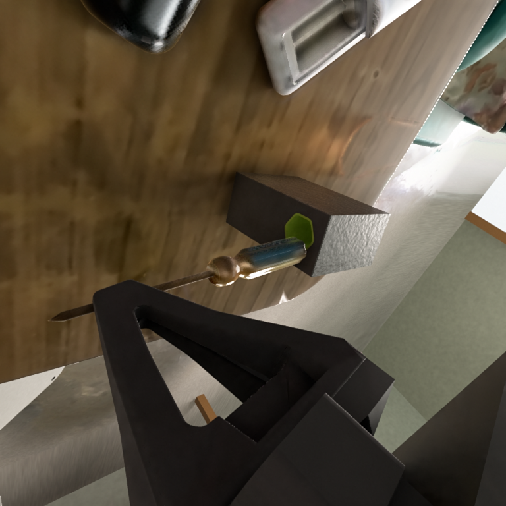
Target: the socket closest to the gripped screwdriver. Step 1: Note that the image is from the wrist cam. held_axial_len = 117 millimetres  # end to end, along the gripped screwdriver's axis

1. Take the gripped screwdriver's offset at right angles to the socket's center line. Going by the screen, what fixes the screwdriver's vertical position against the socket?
Bring it higher
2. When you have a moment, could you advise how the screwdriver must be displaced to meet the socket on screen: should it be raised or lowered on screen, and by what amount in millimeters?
Raised, 7.7 mm
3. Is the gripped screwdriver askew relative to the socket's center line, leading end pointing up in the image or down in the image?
Up
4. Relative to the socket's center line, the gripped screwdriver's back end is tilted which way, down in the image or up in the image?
Down
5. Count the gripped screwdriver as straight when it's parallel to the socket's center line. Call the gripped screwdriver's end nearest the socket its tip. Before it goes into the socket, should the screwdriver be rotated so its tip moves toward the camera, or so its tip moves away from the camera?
It should be rotated so its tip moves toward the camera.
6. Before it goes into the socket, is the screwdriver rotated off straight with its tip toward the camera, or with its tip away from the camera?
It's rotated with its tip away from the camera.
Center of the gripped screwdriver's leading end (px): (299, 248)
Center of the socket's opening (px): (298, 233)
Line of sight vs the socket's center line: 42 deg
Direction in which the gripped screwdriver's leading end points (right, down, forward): [0.72, -0.19, 0.67]
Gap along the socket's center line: 2.0 mm
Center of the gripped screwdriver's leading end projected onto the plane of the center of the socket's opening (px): (301, 248)
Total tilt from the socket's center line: 6 deg
